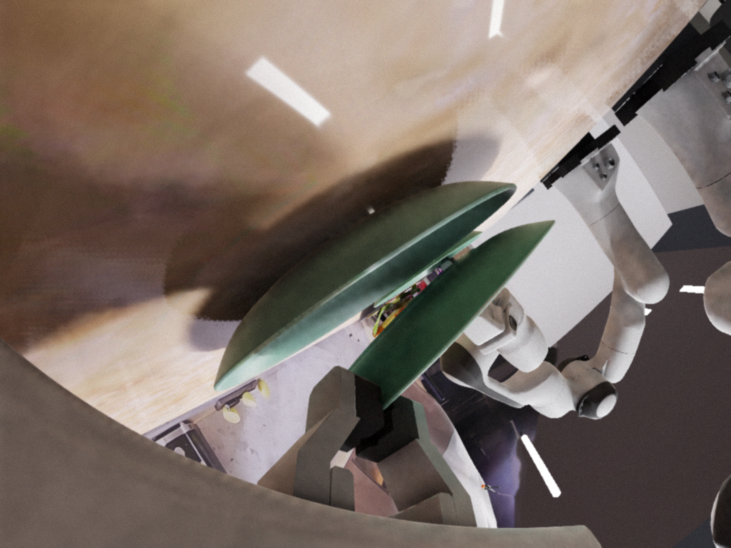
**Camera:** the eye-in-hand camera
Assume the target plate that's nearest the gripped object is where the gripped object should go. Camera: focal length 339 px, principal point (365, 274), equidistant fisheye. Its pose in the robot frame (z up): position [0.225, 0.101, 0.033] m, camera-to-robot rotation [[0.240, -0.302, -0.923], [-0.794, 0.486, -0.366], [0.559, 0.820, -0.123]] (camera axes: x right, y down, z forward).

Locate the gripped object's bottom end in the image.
(411, 323)

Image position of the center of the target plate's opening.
(371, 295)

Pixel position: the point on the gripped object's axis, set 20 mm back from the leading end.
(437, 349)

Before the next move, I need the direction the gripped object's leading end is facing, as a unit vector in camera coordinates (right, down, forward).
[-0.68, -0.67, 0.31]

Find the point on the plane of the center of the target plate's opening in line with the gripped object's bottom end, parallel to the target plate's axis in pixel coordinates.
(386, 286)

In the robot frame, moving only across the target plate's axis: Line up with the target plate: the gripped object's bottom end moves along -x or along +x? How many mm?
+x, 6.6 mm

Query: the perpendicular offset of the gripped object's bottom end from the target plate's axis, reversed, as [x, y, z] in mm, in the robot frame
[6.6, 12.6, 0.0]

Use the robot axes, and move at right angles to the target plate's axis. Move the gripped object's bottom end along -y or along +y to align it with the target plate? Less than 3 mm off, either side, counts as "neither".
+y

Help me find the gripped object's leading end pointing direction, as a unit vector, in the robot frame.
[-0.24, 0.10, -0.96]

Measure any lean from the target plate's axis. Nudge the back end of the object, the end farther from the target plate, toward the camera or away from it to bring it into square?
Away from it

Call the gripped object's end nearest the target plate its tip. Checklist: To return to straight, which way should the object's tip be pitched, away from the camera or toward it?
The tip should be pitched 11° toward the camera.
